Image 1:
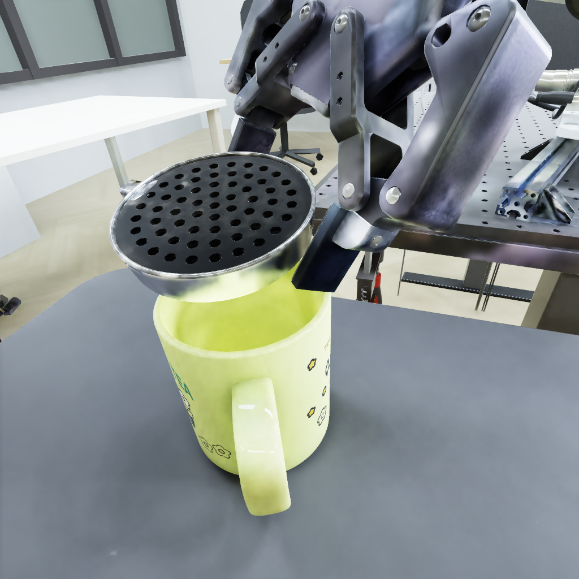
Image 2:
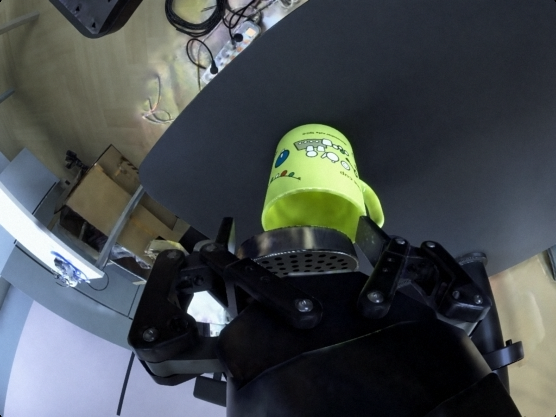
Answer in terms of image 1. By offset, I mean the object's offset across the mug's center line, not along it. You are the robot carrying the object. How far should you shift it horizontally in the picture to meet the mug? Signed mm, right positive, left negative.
+4.7 mm
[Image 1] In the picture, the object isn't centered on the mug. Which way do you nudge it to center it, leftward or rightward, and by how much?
Rightward, 4.7 mm
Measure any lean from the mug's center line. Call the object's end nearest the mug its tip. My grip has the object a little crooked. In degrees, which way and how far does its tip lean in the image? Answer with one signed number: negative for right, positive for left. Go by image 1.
-4.2°
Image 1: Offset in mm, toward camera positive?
-13.4 mm
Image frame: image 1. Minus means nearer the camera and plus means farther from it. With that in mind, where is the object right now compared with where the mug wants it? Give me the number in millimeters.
+13.4 mm
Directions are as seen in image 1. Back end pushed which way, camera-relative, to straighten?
Away from the camera.
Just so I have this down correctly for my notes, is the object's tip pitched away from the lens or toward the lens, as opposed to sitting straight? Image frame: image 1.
Away
